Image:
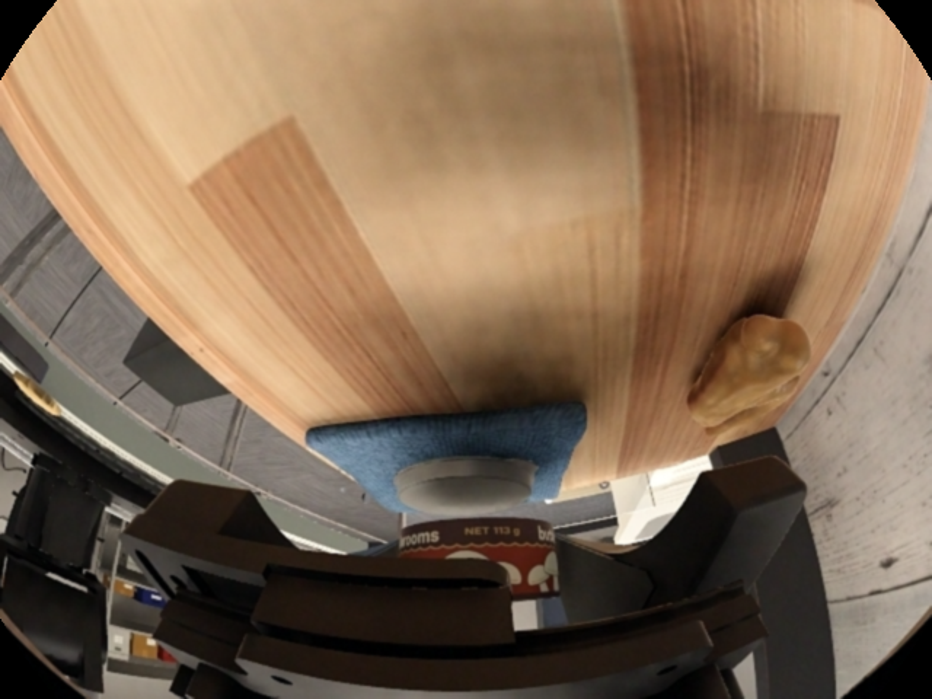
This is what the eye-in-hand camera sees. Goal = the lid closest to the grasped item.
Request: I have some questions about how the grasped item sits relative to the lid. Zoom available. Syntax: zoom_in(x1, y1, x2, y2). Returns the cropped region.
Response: zoom_in(300, 340, 610, 650)
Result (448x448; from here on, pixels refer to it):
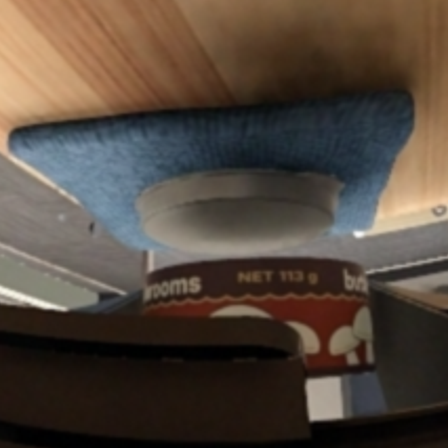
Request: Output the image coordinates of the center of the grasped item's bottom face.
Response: [255, 282]
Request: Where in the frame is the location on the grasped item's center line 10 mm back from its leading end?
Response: [256, 314]
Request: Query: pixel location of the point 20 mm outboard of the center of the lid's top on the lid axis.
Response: [240, 291]
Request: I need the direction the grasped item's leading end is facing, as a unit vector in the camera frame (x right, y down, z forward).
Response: [-0.02, -0.77, 0.64]
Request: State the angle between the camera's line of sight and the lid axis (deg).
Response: 73°
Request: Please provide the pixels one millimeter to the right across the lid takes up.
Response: 3.1
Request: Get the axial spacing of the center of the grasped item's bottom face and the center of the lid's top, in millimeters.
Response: 18.7 mm
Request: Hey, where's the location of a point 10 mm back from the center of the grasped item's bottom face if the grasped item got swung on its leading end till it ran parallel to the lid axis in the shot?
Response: [257, 314]
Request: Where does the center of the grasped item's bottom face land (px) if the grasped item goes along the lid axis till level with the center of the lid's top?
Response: [252, 224]
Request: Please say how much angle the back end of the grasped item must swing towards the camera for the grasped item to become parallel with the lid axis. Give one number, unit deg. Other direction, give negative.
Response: 0
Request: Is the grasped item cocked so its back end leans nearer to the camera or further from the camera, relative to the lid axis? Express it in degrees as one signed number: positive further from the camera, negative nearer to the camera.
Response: 0
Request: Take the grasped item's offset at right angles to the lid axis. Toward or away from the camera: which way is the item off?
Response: Toward the camera
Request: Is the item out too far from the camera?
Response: No
